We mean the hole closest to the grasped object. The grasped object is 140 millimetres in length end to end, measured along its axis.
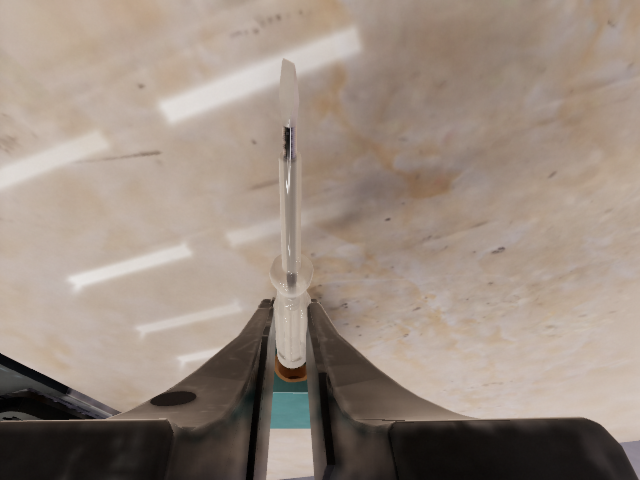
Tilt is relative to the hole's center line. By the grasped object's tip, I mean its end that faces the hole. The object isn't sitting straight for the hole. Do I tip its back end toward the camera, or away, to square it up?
Away
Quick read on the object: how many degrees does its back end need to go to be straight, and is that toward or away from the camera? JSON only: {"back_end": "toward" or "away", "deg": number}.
{"back_end": "away", "deg": 5}
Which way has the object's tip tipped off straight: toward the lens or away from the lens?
Away from the lens, by 5°.
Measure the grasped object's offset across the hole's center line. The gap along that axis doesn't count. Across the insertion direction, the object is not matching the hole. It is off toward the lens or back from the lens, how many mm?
Back from the lens, 2.1 mm.
